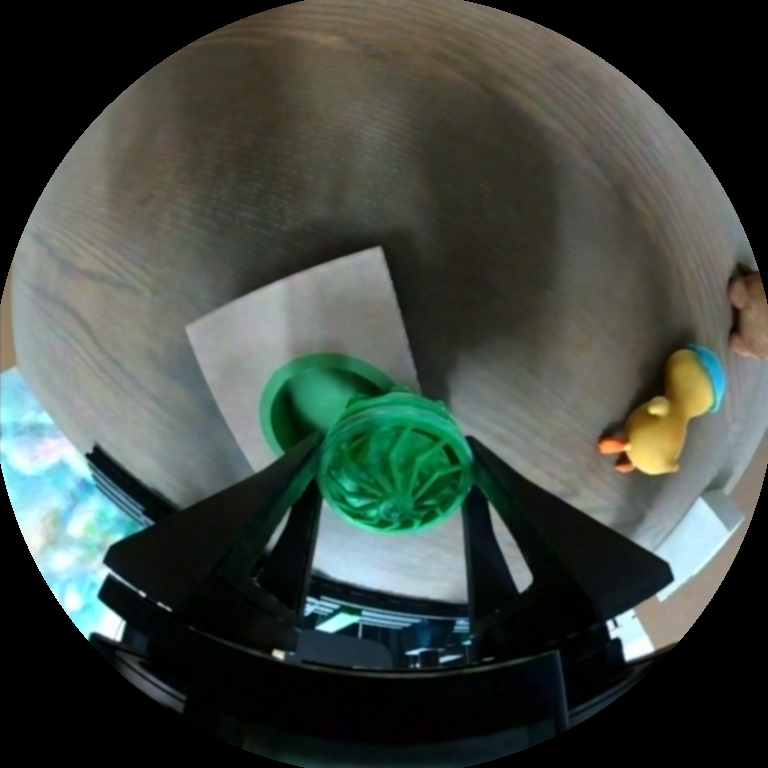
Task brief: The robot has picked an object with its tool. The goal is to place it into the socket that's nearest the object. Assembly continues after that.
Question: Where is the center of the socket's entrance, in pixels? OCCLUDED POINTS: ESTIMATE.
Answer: (331, 430)
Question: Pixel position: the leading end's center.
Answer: (394, 444)
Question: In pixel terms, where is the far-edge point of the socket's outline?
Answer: (327, 478)
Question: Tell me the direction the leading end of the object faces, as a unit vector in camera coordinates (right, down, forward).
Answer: [0.03, -0.33, 0.94]
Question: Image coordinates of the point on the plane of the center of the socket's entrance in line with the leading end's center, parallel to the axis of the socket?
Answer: (394, 442)
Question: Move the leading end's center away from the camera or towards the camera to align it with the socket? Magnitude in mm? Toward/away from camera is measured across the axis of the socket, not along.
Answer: towards, 0.4 mm
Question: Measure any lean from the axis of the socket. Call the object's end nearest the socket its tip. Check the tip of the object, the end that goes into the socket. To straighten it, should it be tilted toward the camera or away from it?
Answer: Toward the camera
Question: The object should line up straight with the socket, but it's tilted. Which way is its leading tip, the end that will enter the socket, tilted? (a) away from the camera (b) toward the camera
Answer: a
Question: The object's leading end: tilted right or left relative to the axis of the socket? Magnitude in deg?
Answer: right, 1°
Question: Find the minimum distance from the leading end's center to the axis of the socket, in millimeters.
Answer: 24.8 mm
